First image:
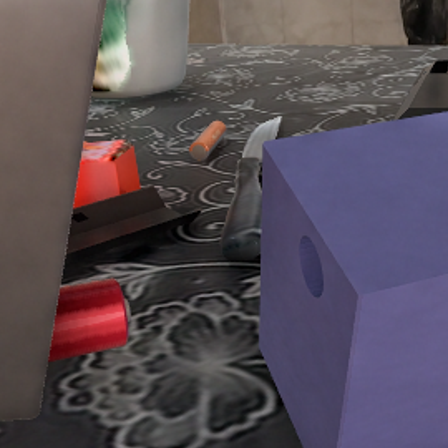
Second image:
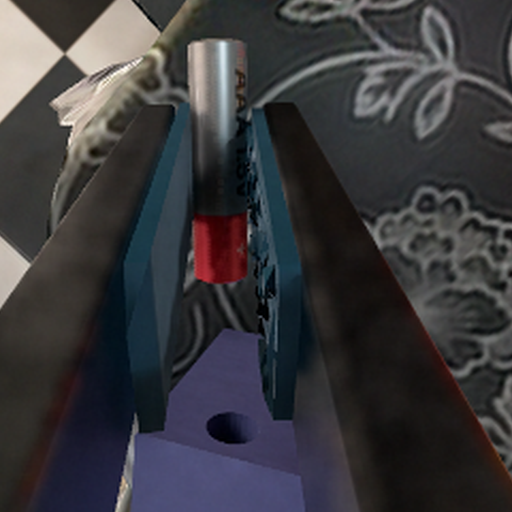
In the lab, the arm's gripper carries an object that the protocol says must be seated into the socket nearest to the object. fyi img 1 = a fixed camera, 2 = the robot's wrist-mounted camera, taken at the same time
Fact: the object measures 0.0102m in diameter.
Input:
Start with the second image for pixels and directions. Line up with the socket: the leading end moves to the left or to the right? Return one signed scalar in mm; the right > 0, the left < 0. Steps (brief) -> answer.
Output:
Leading end at [221, 280], socket at [232, 427]
Gap along the axis ≈ 31.3 mm
Pushed straight in, it lands at [210, 432]
Its miss has a component of 21.5 px to the left
Scale that way ≈ 4.95 px/mm
Offset = 21.5 / 4.95 = 4.3 mm
Answer: 4.3

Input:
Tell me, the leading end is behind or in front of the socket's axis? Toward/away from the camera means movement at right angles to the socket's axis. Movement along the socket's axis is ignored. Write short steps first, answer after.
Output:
The second image: leading end at [221, 280], socket at [232, 427]
The first image: leading end at [128, 309], socket at [310, 266]
Let g be the gap along the axis, d the offset away from the second image's camera, and s the offset to the right in the second image
s ≈ -4.3 mm
In the second image it looks 25.3 mm out along the axis: 0.85 g + 0.53 d + 0.01 s = 25.3
In the first image it looks 0.3 mm across the axis (down is positive): 0.87 d - 0.49 s = 0.3
Solving: g = 31.1 mm, d = -2.1 mm
Answer: In front

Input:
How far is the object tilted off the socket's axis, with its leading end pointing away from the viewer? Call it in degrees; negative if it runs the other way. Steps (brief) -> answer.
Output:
If it were straight, the object would be seen about 73° from end-on
It's seen about 69° from end-on
Its rear end leans 73 - 69 = 4° toward the viewer, so its leading end points away from the viewer
Answer: 4

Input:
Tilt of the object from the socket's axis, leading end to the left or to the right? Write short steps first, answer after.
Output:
Leading end at [221, 280]
30 mm back along its center line: [218, 123]
If it were straight, that would be at [231, 123]
The difference has a component of 12.5 px to the left
At about 5.46 px/mm, that's 12.5 / 5.46 = 2.3 mm
Its rear end leans asin(2.3 / 30) = 4° that way, so its leading end points to the right
Answer: Right
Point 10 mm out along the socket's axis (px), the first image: [255, 279]
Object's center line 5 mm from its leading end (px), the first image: [94, 316]
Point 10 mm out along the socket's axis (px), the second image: [236, 381]
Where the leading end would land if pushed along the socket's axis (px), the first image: [320, 266]
